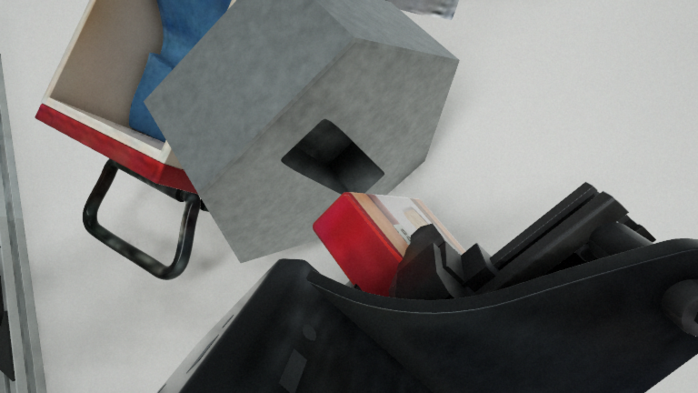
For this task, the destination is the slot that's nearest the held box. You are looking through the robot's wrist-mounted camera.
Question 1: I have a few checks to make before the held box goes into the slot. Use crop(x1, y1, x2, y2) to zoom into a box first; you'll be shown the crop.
crop(190, 30, 500, 340)
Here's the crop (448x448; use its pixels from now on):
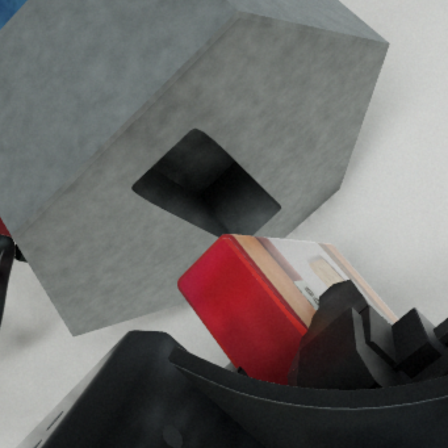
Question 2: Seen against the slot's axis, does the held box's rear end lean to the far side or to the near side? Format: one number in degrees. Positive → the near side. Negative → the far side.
-1.9
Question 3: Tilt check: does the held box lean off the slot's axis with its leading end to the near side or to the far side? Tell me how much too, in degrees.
near side, 1.9°
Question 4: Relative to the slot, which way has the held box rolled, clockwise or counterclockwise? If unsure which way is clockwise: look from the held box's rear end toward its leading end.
counterclockwise
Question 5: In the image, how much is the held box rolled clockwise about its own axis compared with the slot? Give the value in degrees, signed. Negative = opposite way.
-10.6
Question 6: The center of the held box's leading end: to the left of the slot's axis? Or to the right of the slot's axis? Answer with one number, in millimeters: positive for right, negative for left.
-0.4
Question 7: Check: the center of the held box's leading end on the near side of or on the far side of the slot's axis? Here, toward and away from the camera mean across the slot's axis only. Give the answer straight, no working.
near side
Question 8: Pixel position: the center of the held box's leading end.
(268, 257)
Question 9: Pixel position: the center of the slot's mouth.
(222, 200)
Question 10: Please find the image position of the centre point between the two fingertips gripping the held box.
(316, 351)
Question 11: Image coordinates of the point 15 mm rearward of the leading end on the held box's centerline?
(303, 300)
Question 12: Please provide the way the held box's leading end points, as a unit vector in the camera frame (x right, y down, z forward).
[-0.59, -0.73, 0.34]
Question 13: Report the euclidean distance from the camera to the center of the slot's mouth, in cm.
15.8 cm
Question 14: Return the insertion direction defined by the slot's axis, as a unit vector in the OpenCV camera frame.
[-0.58, -0.72, 0.37]
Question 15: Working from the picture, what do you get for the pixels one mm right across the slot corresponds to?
3.3
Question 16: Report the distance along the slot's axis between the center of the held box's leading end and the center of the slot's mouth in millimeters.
25.6 mm
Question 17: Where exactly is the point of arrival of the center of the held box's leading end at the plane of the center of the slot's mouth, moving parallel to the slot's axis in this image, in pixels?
(213, 192)
